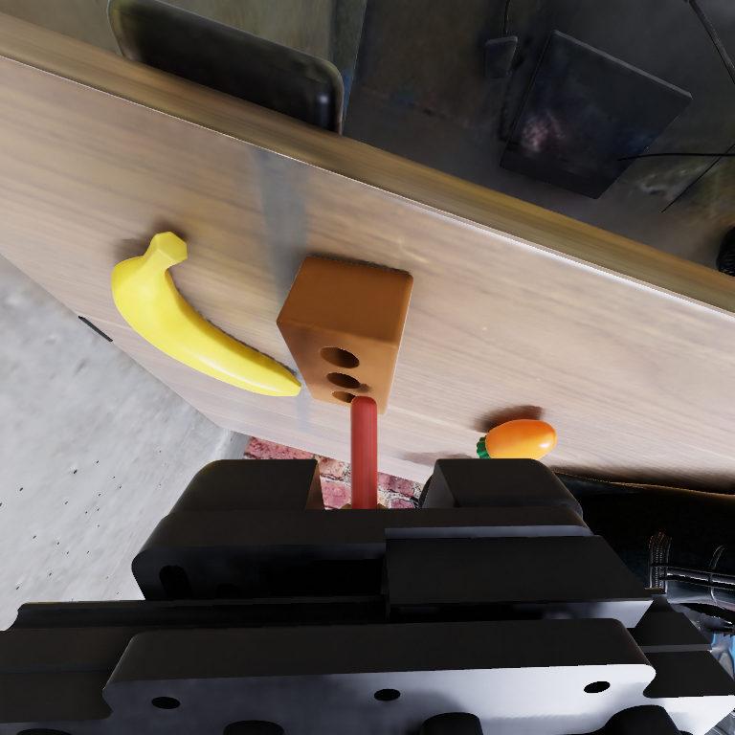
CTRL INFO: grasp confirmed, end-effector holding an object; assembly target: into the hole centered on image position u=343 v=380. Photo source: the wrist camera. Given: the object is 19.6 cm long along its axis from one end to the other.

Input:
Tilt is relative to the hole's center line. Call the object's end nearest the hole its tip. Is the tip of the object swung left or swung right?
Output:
It's swung left.
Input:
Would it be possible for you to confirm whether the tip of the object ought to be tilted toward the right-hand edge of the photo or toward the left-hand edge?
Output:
It ought to be tilted toward the right-hand edge.
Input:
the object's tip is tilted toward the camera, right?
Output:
yes
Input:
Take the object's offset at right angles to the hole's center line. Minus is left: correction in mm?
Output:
-13.6 mm
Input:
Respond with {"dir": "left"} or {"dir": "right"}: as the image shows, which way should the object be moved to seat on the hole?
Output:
{"dir": "left"}
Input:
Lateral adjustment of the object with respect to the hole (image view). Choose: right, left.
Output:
Left
